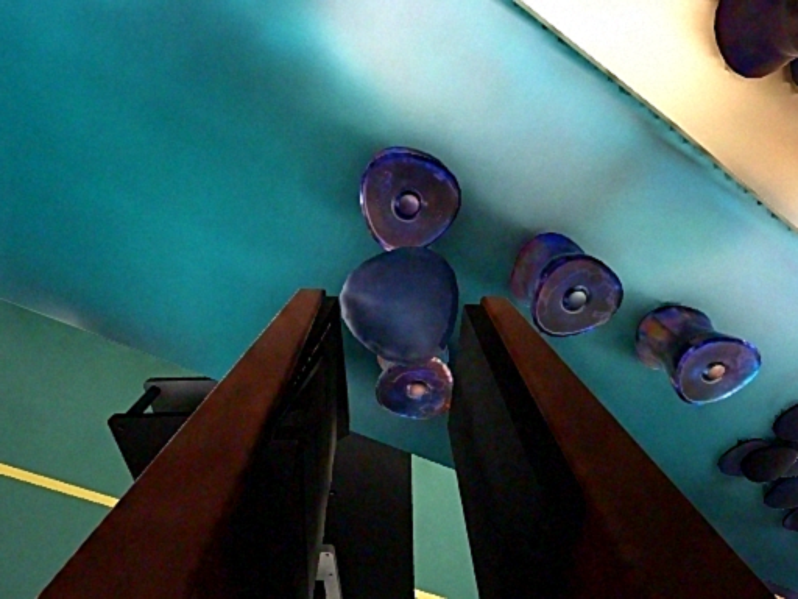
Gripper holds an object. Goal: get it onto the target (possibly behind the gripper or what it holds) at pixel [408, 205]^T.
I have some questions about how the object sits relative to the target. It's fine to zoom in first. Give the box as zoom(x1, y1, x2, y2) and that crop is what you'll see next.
zoom(330, 90, 630, 390)
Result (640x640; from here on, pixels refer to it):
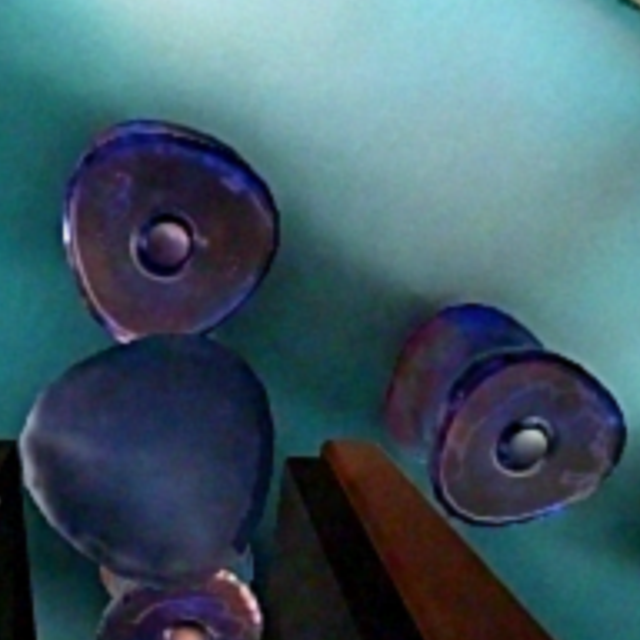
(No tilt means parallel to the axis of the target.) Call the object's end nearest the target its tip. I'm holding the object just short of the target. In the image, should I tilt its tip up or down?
Up
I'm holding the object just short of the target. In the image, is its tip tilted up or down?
Down
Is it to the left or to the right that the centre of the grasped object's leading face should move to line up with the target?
right
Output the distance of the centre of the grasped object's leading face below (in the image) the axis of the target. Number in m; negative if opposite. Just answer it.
0.0112
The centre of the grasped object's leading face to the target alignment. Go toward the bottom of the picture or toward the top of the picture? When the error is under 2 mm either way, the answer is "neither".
up
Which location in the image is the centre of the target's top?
[166, 245]
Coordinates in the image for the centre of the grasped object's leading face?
[154, 457]
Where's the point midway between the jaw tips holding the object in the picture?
[148, 590]
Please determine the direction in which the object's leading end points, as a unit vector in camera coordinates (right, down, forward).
[-0.04, 0.00, 1.00]
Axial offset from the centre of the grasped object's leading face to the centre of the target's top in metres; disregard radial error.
Unclear from nearly end-on: probably 0.0260 to 0.0370 m. A side view would settle it.
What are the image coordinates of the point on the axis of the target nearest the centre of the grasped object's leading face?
[176, 320]
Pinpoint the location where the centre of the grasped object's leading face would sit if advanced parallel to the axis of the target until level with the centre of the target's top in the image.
[151, 346]
